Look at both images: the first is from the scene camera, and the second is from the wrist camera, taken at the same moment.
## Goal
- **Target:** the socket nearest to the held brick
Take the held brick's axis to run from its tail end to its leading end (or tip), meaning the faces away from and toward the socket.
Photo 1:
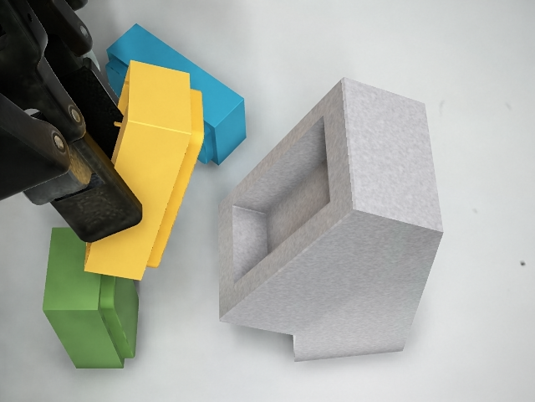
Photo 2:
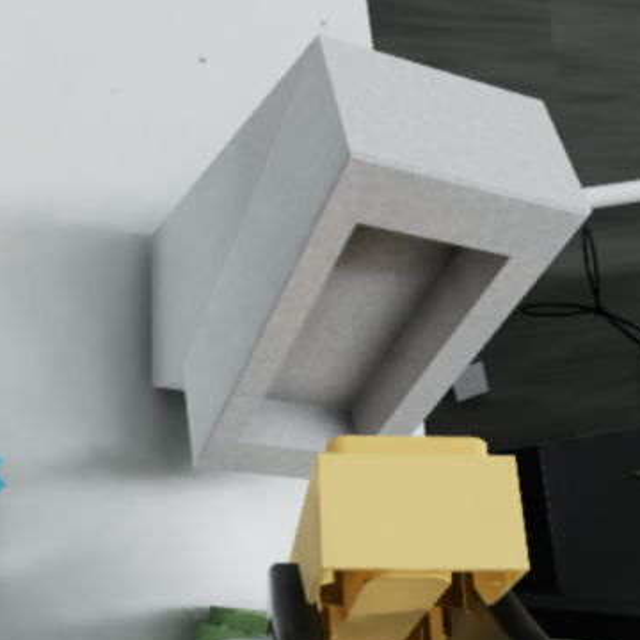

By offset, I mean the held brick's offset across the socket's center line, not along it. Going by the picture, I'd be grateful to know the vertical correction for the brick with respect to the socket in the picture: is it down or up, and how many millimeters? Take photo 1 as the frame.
Up, 0.9 mm

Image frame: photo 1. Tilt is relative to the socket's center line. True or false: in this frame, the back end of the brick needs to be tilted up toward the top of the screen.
True

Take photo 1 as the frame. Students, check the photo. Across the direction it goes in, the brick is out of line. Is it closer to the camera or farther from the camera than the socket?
Farther

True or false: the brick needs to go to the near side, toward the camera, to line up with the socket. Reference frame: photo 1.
True

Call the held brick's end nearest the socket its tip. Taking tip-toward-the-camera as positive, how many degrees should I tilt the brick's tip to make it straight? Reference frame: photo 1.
-10 degrees

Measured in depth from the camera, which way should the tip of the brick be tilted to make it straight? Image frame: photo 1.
Away from the camera
